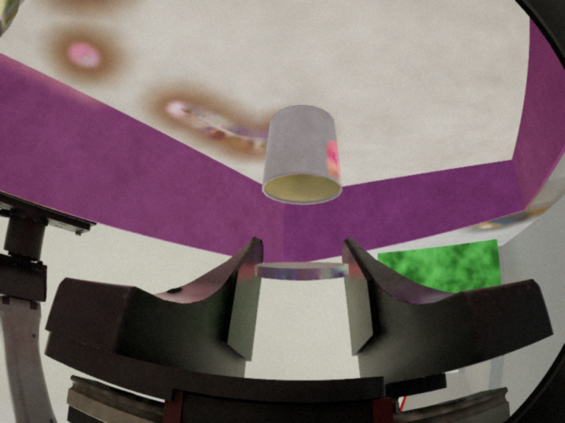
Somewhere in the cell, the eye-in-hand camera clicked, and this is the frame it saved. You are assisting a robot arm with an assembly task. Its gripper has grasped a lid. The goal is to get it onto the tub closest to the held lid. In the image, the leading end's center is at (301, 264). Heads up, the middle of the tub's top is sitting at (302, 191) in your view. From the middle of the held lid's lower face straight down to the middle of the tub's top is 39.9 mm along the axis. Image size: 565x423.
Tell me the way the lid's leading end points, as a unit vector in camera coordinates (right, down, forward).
[0.00, -0.99, 0.13]
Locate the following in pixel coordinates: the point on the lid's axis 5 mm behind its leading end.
(301, 274)
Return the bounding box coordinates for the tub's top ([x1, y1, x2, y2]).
[276, 180, 327, 200]
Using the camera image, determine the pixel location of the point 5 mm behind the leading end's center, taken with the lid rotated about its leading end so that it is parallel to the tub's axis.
(300, 274)
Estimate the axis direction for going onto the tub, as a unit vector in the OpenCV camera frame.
[0.03, -0.95, 0.31]
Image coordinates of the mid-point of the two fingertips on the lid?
(301, 236)
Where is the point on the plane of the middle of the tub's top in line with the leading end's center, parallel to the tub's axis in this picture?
(302, 191)
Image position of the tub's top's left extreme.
(276, 190)
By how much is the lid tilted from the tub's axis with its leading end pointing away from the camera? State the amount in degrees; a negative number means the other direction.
-10
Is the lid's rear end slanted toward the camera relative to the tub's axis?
No
